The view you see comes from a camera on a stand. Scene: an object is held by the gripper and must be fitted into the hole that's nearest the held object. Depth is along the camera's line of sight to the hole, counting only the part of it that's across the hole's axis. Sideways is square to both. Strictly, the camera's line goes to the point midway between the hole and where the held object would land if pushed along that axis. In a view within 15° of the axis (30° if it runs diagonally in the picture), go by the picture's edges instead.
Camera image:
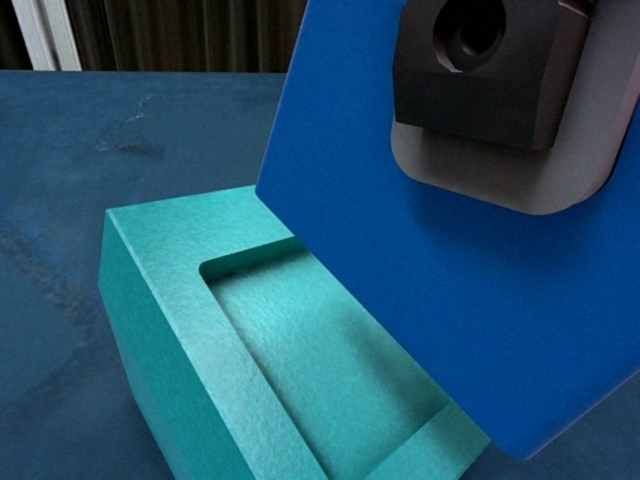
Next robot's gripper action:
Swing the object's back end 8° to the right and 3° toward the viewer, pivoting on its leading end. Move the object 8.5 mm to the left and 4.1 mm away from the viewer. Then guide it straight in.
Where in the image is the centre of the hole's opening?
[351, 319]
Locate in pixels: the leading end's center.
[454, 255]
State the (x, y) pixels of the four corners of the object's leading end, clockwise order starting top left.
[247, 187], [426, 163], [635, 314], [520, 472]
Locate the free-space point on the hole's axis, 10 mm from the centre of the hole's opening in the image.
[367, 299]
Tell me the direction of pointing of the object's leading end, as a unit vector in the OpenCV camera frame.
[-0.32, 0.76, 0.56]
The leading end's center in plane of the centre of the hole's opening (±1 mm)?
no
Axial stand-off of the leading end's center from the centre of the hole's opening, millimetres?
40.0 mm
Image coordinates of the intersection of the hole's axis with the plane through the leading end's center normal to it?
[429, 223]
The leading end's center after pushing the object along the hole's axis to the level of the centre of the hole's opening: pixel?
[367, 348]
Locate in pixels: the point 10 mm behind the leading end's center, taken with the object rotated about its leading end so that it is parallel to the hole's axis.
[483, 223]
